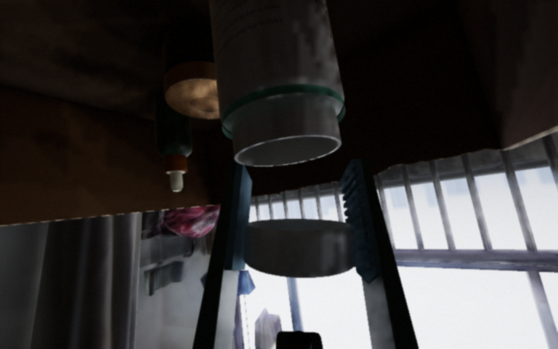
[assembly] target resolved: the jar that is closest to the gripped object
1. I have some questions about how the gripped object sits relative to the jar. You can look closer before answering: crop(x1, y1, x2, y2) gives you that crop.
crop(230, 60, 440, 270)
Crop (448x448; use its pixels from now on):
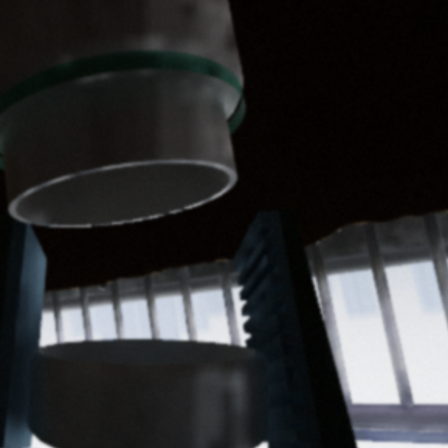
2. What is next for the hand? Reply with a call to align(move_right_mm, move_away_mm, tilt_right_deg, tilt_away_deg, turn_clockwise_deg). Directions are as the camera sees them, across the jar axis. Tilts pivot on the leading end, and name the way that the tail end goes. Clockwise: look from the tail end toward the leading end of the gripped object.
align(-0.3, -16.5, 7, 0, 0)
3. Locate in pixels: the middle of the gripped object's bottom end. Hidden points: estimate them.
(144, 348)
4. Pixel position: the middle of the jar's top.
(122, 201)
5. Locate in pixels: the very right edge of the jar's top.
(235, 184)
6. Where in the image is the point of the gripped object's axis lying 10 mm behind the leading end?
(145, 395)
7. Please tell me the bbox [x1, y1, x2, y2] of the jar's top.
[8, 159, 237, 227]
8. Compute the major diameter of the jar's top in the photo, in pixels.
232
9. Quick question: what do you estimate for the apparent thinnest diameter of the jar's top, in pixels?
58
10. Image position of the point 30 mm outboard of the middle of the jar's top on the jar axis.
(144, 361)
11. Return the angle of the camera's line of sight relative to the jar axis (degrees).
76
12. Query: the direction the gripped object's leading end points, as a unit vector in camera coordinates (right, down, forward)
[0.00, -0.99, 0.13]
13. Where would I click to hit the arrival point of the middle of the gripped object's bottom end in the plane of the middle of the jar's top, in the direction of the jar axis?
(125, 218)
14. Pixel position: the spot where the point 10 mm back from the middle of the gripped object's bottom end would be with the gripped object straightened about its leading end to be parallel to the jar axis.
(151, 395)
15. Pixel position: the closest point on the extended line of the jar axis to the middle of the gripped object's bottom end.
(144, 358)
